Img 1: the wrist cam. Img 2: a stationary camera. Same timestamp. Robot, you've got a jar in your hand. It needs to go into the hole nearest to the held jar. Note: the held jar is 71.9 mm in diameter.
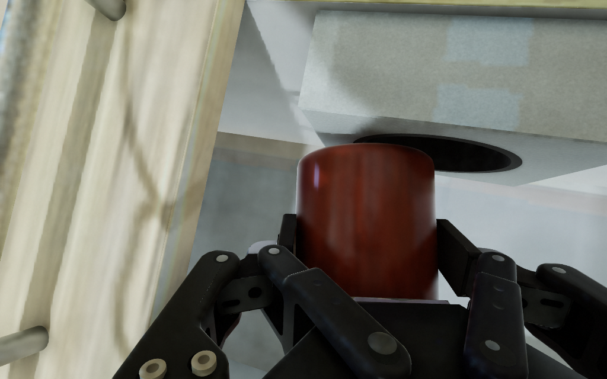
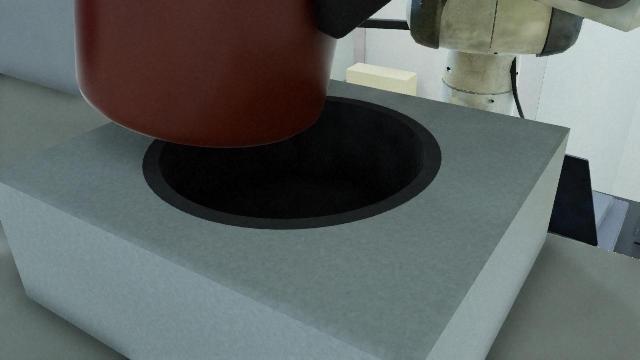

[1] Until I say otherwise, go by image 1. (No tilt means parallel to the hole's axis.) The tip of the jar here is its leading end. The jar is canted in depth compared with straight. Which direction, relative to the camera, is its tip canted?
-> Away from the camera
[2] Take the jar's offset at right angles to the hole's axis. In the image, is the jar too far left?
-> Yes
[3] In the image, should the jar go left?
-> No
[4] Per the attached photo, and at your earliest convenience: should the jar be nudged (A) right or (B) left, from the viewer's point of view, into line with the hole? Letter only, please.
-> A
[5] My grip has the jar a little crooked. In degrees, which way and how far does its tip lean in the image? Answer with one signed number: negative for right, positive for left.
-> 10.4°
